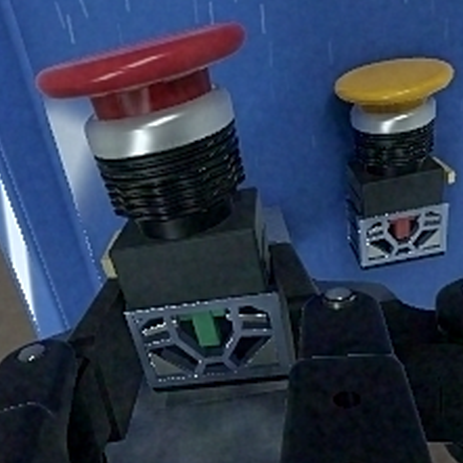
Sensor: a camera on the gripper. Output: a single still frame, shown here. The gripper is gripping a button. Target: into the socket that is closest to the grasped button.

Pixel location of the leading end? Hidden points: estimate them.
(226, 357)
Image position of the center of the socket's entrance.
(220, 365)
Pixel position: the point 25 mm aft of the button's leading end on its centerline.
(204, 277)
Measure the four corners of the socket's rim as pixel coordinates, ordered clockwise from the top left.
(158, 347), (283, 325), (295, 386), (146, 411)
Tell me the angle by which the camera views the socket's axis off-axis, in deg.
51
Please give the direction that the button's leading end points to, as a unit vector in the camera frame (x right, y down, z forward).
[0.22, 0.86, 0.45]
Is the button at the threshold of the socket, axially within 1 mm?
Yes
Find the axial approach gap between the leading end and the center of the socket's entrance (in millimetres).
0.5
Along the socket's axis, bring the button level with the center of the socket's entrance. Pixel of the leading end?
(227, 359)
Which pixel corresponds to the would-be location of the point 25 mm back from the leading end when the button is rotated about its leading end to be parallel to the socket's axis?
(205, 275)
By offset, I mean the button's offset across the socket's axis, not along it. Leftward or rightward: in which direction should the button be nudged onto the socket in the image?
Leftward
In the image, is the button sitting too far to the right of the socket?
Yes
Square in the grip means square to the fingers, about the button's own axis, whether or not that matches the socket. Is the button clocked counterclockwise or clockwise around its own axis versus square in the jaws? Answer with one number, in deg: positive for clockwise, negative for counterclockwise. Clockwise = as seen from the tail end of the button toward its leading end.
8
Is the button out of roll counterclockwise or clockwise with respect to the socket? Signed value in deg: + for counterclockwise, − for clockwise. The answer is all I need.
-6
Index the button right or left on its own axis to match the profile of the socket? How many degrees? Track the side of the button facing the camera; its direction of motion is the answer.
6° right
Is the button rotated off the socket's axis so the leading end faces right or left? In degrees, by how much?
1° right
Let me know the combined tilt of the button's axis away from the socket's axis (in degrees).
2
